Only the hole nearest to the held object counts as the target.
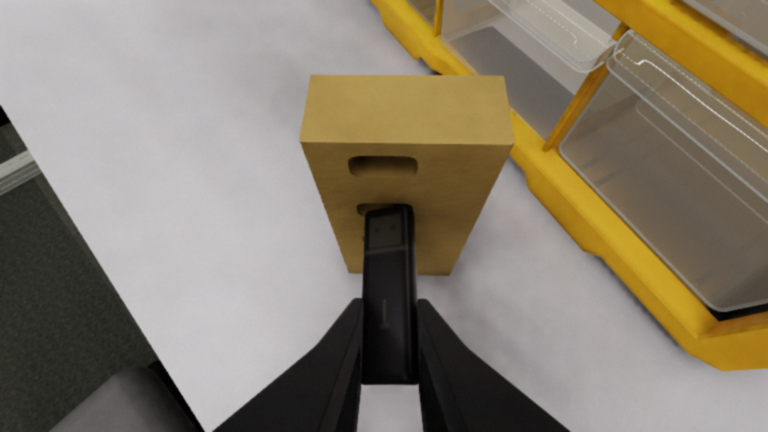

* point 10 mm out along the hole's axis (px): (383,235)
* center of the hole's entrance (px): (384,210)
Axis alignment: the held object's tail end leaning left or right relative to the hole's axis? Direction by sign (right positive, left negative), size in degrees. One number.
+2
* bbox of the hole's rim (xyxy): [356, 203, 412, 217]
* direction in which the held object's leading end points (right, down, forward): [0.01, -0.89, 0.46]
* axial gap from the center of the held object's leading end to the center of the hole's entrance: 0.5 mm
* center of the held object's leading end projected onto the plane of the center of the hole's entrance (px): (389,210)
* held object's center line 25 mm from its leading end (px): (389,276)
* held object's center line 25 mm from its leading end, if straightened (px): (387,276)
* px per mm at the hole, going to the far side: 1.2
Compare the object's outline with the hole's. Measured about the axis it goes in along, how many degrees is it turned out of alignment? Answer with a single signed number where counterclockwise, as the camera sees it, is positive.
+20 degrees
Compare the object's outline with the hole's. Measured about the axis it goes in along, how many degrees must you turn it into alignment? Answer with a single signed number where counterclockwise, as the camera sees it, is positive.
-20 degrees
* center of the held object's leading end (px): (389,211)
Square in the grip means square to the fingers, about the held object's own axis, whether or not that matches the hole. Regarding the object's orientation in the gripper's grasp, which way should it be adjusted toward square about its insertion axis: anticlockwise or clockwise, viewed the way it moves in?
Clockwise
